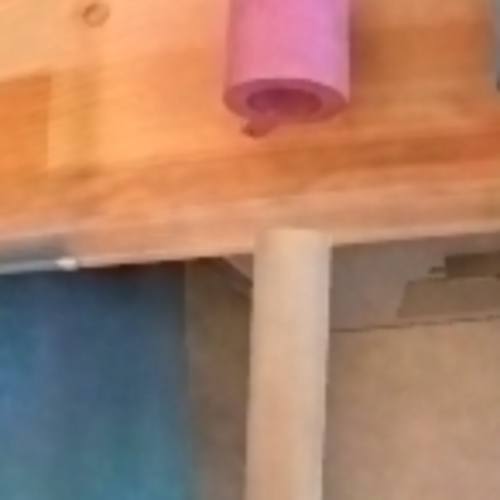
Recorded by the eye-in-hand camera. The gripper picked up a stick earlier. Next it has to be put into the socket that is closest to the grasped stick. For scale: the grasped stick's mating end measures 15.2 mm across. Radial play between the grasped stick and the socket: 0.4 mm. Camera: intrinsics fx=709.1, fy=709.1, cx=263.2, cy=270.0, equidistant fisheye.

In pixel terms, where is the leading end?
(293, 232)
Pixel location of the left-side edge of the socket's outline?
(246, 102)
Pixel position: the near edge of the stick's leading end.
(293, 227)
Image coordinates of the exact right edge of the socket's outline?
(323, 104)
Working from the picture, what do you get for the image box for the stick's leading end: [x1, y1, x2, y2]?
[255, 226, 330, 237]
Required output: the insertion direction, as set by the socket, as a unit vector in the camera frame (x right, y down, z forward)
[0.04, -0.99, 0.16]
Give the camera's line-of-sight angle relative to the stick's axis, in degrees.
82°
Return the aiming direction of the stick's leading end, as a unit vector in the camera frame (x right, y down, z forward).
[0.04, -1.00, 0.08]
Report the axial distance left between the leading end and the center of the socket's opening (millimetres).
27.6 mm
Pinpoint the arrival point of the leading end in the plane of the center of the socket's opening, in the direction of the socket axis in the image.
(296, 104)
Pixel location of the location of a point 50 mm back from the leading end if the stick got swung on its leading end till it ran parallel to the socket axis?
(283, 486)
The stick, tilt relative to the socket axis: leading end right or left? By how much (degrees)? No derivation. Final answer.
0°
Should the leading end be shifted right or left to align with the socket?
left
